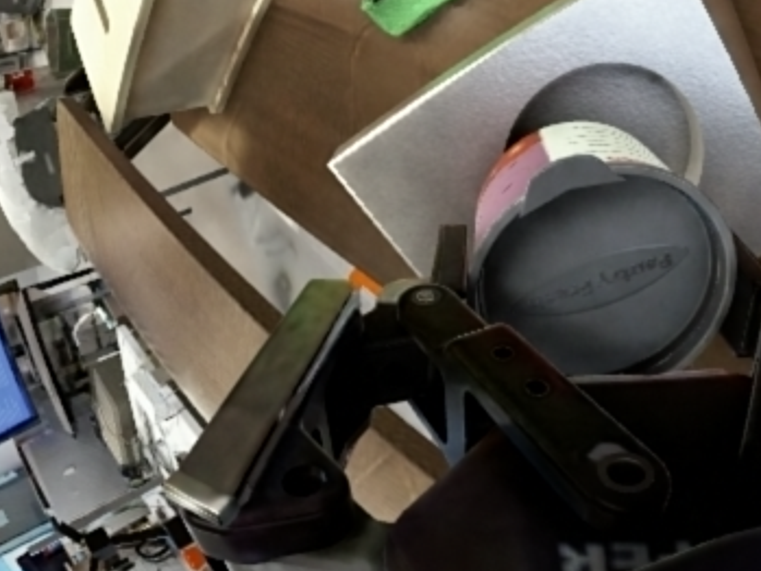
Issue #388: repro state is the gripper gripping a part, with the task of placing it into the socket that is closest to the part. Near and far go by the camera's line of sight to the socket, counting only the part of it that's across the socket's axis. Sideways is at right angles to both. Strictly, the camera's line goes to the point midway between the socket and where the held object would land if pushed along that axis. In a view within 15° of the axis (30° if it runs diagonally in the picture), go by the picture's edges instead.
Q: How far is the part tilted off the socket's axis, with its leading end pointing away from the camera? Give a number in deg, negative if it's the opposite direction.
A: 1.3
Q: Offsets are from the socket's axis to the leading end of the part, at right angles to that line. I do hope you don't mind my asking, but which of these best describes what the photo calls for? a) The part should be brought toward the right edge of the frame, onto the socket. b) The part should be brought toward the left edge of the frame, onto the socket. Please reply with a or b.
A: a
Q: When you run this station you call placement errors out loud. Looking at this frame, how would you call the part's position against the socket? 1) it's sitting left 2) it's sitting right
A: 1
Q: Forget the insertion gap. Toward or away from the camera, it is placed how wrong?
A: Too far away from the camera
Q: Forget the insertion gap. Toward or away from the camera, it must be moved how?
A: Toward the camera
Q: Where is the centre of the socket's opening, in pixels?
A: x=606, y=165
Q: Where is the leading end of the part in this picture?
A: x=574, y=215
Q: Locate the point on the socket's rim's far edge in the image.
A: x=648, y=245
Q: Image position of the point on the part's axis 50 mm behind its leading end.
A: x=605, y=296
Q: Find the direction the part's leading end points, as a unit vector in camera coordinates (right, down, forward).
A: [-0.05, -0.41, 0.91]
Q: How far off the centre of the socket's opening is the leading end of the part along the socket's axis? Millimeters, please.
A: 2.9 mm
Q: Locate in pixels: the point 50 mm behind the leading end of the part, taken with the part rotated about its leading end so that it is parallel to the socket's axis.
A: x=609, y=297
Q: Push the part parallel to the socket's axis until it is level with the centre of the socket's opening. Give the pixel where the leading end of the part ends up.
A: x=572, y=211
